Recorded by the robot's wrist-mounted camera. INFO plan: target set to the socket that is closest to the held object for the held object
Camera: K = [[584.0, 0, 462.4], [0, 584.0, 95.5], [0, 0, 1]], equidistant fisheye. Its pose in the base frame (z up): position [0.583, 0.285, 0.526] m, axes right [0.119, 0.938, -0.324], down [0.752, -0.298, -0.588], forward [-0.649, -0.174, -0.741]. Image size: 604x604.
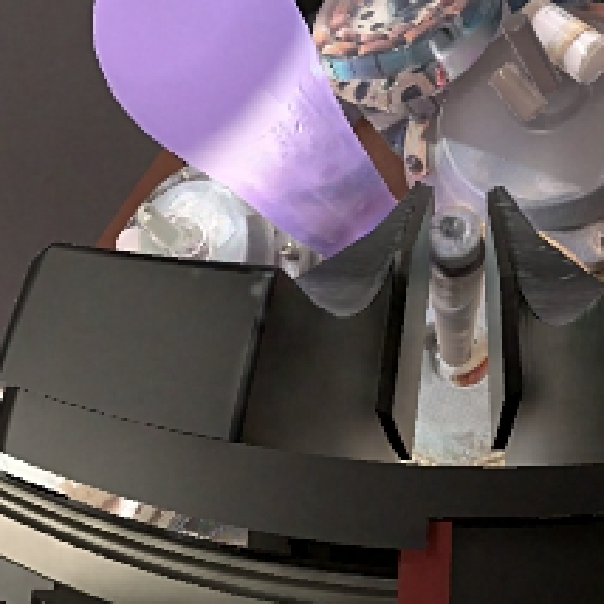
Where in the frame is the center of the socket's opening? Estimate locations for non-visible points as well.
(464, 355)
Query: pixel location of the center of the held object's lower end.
(455, 350)
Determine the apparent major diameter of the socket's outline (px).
64 px
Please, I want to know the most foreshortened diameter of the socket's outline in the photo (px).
59 px
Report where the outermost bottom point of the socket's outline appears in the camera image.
(464, 386)
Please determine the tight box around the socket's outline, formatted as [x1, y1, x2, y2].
[433, 325, 495, 386]
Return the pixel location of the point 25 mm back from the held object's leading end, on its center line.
(455, 334)
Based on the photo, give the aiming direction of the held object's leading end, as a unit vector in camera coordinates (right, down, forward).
[-0.01, 0.63, 0.78]
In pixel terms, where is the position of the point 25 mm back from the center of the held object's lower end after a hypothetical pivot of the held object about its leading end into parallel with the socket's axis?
(433, 335)
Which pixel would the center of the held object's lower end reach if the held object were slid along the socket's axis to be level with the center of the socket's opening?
(464, 355)
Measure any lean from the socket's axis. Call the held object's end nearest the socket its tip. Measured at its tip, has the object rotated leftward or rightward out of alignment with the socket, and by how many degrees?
Leftward, 19.5°
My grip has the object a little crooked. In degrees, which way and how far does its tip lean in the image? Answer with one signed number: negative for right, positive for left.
19.5°
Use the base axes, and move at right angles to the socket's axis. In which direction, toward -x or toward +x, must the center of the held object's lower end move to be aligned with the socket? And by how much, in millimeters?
-x, 0.1 mm
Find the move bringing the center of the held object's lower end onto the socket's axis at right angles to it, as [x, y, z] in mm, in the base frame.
[-0.1, 0.0, 0.0]
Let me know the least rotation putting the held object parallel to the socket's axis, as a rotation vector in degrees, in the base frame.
[19, -2, 0]
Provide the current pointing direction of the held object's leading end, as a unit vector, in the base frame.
[-0.04, -0.33, -0.94]
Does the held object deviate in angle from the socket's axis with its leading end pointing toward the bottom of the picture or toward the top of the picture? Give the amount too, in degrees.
Down, 0.3°
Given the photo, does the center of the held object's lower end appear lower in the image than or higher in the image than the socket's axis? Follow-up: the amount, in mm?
Lower, 0.1 mm
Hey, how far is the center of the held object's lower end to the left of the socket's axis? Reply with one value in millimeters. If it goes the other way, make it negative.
0.0
